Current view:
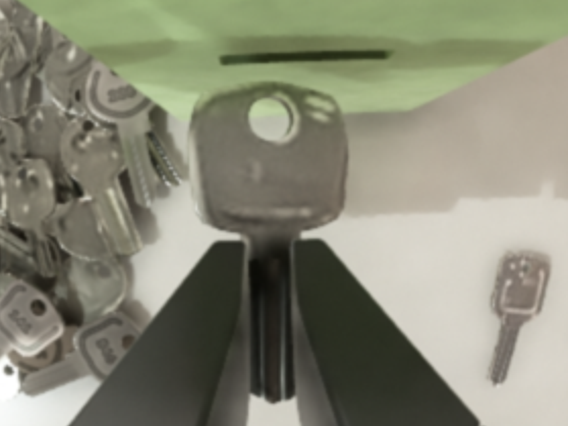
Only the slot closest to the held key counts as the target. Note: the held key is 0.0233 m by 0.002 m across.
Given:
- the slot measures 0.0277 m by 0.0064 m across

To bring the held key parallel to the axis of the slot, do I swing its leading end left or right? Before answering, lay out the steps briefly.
Leading end at [269, 81]
30 mm back along its center line: [274, 292]
If it were straight, that would be at [280, 291]
The difference has a component of 6.1 px left
At about 7.03 px/mm, that's 6.1 / 7.03 = 0.9 mm
Its tail end leans asin(0.9 / 30) = 2° that way, so its leading end points right
Answer: left

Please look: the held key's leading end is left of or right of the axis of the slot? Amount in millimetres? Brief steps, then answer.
Leading end at [269, 81], slot at [307, 56]
Gap along the axis ≈ 5.0 mm
Pushed straight in, it lands at [267, 48]
Its miss has a component of 39.1 px left
Scale that way ≈ 6.61 px/mm
Offset = 39.1 / 6.61 = 5.9 mm
Answer: 5.9 mm left

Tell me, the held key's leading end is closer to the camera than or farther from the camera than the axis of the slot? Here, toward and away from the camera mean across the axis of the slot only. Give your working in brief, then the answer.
Leading end at [269, 81], slot at [307, 56]
Gap along the axis ≈ 5.0 mm
Pushed straight in, it lands at [267, 48]
Its miss has a component of 10.8 px closer to the camera
Scale that way ≈ 1.64 px/mm
Offset = 10.8 / 1.64 = 6.6 mm
Answer: closer

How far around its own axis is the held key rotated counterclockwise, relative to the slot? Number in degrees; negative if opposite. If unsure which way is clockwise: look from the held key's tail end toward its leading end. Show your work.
Across its leading end, its midline runs from [212, 79] to [323, 84]
Matched to the slot, that would run from [212, 83] to [326, 81]
So it's rolled about 13° clockwise
Answer: -13

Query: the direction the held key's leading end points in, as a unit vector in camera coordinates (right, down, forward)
[-0.02, -1.00, 0.07]

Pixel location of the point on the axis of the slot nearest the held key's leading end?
[309, 87]
